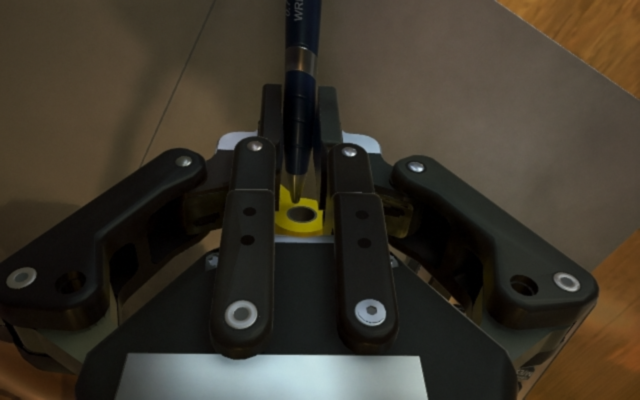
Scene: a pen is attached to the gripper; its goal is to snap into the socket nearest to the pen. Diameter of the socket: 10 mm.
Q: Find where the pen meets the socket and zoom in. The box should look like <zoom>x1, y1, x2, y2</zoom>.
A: <zoom>250, 110, 380, 240</zoom>
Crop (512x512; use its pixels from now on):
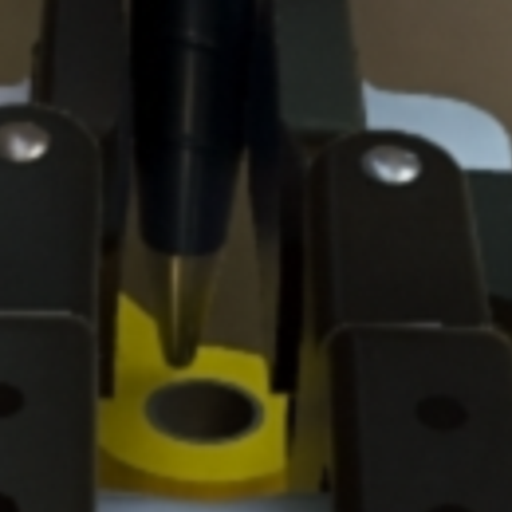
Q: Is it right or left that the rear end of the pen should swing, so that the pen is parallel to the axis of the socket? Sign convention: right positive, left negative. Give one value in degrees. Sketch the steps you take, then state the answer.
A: Leading end at (178, 362)
30 mm back along its center line: (190, 92)
If it were straight, that would be at (192, 81)
The difference has a component of 1.3 px left
At about 11.13 px/mm, that's 1.3 / 11.13 = 0.1 mm
Its rear end leans asin(0.1 / 30) = 0° that way
Answer: 0
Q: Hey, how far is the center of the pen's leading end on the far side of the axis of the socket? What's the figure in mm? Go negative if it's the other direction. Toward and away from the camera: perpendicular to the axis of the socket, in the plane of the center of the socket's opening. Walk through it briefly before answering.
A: Leading end at (178, 362), socket at (204, 410)
Gap along the axis ≈ 3.0 mm
Pushed straight in, it lands at (177, 387)
Its miss has a component of 21.3 px away from the camera
Scale that way ≈ 5.55 px/mm
Offset = 21.3 / 5.55 = 3.8 mm
Answer: +3.8
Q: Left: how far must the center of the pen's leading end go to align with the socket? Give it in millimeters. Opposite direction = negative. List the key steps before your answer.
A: Leading end at (178, 362), socket at (204, 410)
Gap along the axis ≈ 3.0 mm
Pushed straight in, it lands at (177, 387)
Its miss has a component of 28.5 px left
Scale that way ≈ 10.17 px/mm
Offset = 28.5 / 10.17 = 2.8 mm
Answer: -2.8
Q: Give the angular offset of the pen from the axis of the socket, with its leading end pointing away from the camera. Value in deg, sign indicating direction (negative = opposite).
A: +4
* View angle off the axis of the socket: 57 degrees
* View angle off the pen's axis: 54 degrees
